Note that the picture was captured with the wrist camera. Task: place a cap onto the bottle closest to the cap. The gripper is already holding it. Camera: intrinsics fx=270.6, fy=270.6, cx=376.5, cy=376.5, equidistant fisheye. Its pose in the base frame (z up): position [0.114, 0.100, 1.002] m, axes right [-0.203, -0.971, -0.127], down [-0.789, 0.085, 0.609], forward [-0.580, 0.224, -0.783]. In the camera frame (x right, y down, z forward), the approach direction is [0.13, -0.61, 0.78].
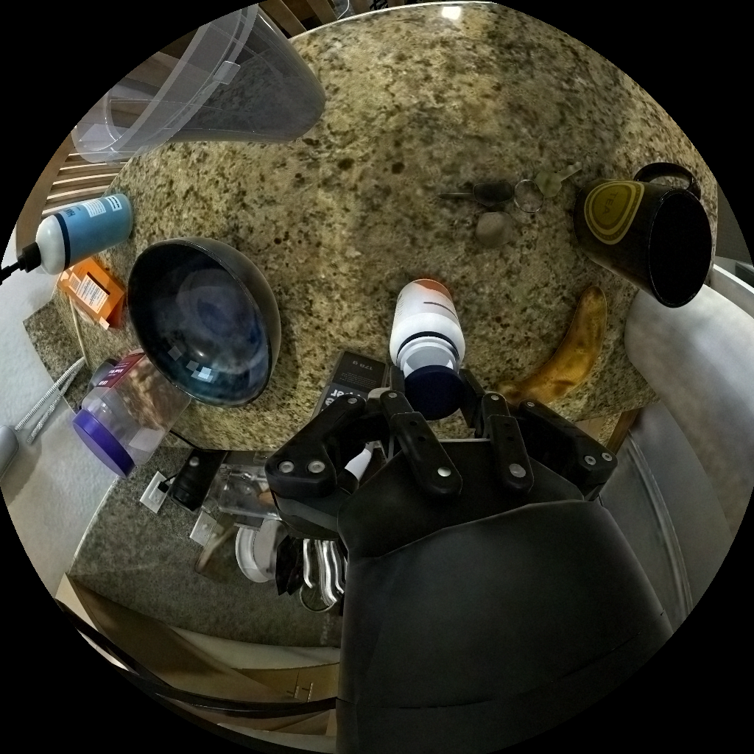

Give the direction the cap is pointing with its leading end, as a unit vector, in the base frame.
[-0.01, 0.10, -1.00]

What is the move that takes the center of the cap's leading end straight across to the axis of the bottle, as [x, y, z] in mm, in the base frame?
[13.1, 1.0, 0.0]

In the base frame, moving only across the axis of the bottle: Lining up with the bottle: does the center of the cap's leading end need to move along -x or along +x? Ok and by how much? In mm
13.1 mm +x

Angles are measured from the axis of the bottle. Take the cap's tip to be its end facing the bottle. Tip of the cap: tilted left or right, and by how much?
Left by 5°

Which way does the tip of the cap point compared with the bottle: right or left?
Left

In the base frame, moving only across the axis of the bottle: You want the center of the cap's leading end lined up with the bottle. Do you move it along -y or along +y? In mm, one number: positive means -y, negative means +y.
-1.0

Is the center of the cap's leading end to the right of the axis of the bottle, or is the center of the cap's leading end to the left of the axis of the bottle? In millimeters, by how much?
1.7 mm right

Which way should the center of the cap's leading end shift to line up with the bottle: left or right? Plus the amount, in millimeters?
1.7 mm left

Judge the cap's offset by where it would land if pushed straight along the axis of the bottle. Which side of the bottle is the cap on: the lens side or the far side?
the far side

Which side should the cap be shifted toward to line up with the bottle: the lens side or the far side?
the lens side
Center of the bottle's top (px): (428, 370)
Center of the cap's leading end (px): (432, 391)
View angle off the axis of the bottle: 36 deg
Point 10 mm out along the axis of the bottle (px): (428, 381)
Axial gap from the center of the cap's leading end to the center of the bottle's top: 3.6 mm
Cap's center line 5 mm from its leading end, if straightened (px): (432, 396)
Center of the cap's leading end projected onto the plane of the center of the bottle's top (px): (431, 387)
